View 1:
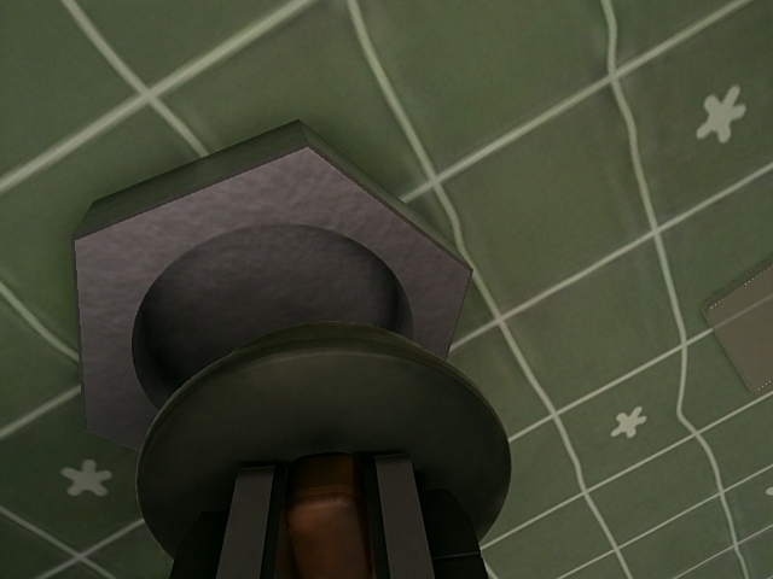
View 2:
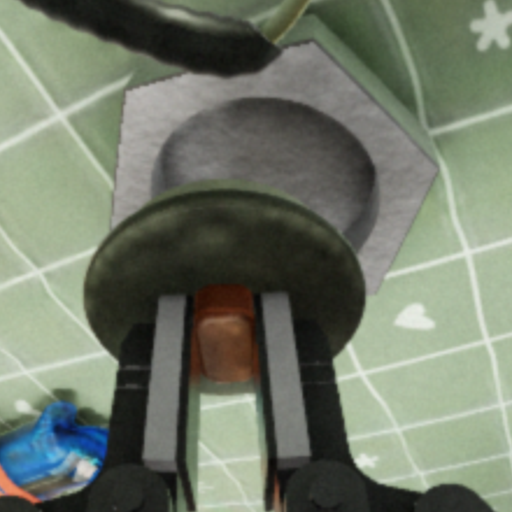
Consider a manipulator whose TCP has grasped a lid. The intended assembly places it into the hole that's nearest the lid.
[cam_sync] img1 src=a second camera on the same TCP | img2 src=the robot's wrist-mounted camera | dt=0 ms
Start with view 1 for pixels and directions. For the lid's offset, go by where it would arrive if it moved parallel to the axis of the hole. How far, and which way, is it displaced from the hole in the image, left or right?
7.0 mm right

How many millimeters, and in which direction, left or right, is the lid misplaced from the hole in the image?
7.0 mm, right

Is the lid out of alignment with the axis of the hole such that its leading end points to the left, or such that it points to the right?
Right

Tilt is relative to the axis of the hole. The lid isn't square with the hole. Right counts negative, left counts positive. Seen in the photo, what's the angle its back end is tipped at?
7°

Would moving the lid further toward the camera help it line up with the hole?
Yes

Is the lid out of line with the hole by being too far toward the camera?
No

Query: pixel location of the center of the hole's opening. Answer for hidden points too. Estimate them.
[281, 350]

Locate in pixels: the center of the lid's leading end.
[330, 434]

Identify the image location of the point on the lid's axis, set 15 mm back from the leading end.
[330, 502]

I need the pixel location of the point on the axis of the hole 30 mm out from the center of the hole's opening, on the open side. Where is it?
[292, 450]

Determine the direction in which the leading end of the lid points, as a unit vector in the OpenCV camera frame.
[-0.10, -0.49, 0.87]

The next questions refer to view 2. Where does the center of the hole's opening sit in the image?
[264, 202]

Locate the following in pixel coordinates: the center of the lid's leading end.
[224, 268]

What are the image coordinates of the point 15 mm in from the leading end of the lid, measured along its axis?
[224, 319]

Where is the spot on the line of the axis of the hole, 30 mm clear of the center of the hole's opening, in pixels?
[254, 282]

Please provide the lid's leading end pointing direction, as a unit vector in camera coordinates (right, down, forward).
[-0.05, -0.67, 0.75]

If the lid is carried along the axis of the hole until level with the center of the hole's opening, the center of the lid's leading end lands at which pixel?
[237, 198]

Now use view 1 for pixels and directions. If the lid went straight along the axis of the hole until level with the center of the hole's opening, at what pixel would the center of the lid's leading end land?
[313, 348]
